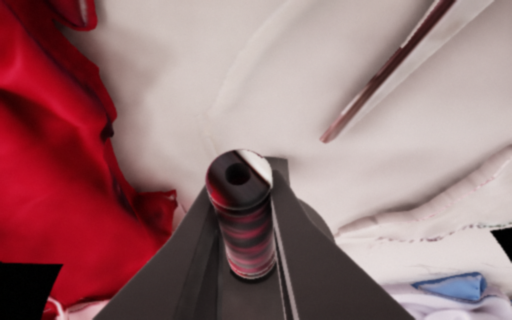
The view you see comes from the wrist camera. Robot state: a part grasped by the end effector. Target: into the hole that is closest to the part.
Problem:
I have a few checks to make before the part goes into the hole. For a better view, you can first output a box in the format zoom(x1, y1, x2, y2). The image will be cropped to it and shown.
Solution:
zoom(170, 120, 370, 320)
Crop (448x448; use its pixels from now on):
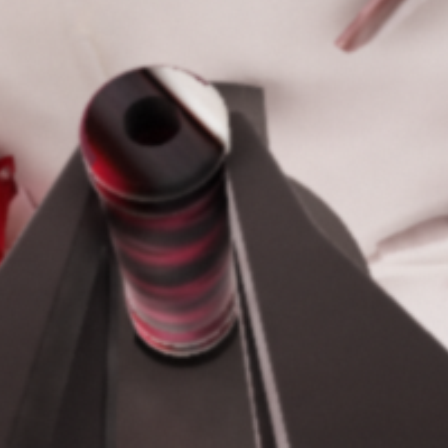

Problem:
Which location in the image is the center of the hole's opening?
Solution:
(184,310)

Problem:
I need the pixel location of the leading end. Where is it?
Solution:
(183,304)

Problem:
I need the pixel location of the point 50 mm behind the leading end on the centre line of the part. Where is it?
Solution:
(155,140)

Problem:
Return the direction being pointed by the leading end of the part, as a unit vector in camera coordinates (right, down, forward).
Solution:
[0.06, 0.57, 0.82]

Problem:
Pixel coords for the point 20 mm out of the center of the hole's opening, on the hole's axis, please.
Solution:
(175,259)

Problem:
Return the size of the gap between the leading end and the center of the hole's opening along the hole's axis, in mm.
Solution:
14.9 mm

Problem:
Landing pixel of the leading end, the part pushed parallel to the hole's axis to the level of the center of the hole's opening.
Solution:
(190,339)

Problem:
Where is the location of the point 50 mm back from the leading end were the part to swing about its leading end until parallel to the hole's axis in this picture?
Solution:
(151,130)

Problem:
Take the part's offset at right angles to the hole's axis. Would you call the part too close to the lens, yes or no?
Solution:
Yes

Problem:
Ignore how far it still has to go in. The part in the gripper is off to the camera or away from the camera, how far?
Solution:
To the camera, 5.5 mm.

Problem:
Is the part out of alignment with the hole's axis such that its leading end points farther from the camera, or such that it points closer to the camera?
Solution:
Farther

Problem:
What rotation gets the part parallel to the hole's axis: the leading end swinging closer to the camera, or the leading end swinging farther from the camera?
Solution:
Closer
